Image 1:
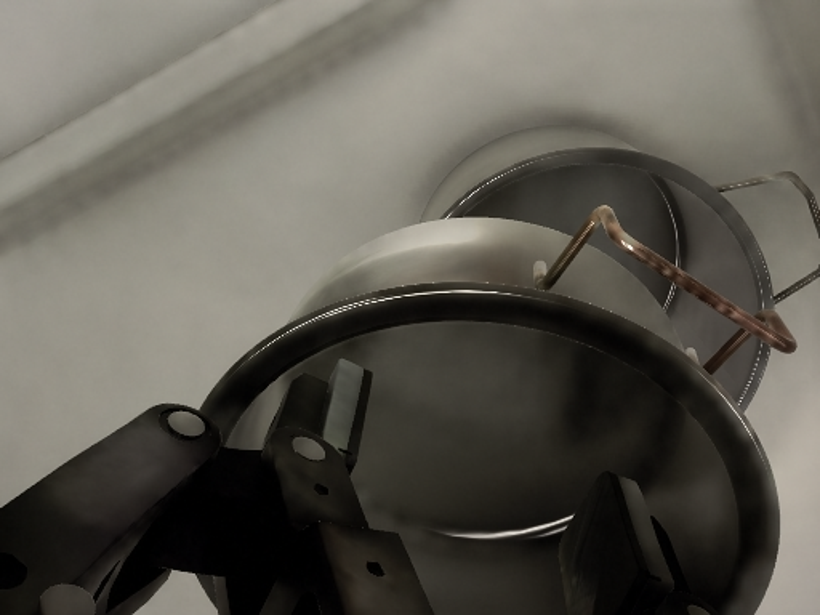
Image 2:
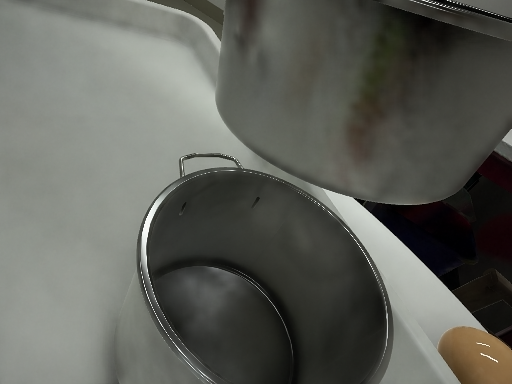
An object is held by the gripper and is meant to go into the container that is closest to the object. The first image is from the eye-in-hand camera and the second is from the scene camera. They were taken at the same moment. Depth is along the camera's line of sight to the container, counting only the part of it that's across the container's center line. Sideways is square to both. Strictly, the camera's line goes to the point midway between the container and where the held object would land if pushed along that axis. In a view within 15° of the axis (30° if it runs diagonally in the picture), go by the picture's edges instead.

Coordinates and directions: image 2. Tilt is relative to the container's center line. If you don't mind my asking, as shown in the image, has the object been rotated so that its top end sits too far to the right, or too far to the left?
Its top end sits 12.5° too far to the left.
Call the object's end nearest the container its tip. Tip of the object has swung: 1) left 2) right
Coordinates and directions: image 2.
2
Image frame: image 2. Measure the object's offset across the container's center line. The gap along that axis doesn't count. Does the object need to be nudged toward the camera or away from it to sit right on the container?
Toward it
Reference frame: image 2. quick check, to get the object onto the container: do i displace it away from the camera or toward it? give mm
toward the camera, 27 mm
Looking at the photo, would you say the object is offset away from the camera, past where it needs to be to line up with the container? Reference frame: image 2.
Yes
